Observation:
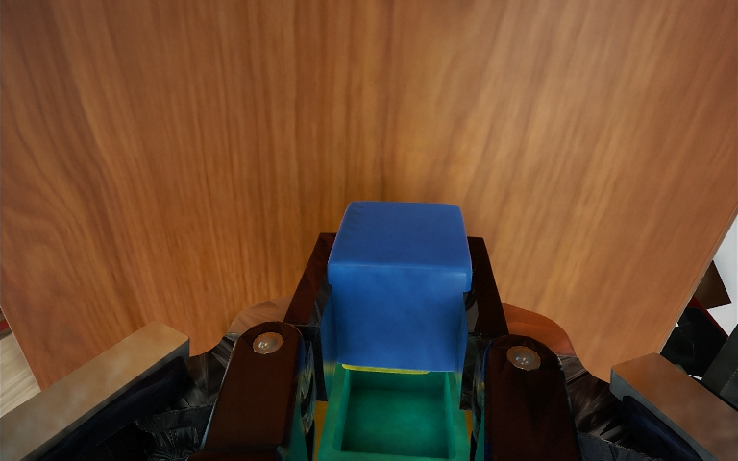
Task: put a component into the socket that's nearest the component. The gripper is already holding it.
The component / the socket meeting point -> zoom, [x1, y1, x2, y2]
[180, 51, 590, 461]
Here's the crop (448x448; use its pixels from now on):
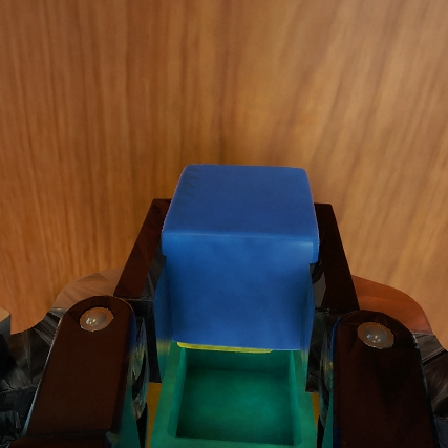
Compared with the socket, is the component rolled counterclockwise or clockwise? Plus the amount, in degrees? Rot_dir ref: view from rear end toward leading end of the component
Clockwise, 1 deg
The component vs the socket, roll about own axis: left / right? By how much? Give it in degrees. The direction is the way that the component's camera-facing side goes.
Left, 1 deg
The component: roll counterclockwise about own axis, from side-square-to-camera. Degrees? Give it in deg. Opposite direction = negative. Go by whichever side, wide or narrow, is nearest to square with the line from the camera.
-2
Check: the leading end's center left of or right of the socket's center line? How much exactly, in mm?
Right, 0.3 mm
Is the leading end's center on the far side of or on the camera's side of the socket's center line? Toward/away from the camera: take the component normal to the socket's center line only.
Camera's side
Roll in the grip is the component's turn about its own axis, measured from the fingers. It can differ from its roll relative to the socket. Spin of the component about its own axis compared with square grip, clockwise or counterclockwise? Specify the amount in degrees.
Clockwise, 1 deg
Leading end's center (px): (238, 301)
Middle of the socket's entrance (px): (235, 382)
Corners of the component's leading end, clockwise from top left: (188, 259), (295, 265), (304, 356), (167, 345)
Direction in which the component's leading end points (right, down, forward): [0.02, 0.87, 0.50]
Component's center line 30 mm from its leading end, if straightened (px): (241, 194)
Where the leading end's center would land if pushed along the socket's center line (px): (236, 391)
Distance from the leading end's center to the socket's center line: 3.1 mm
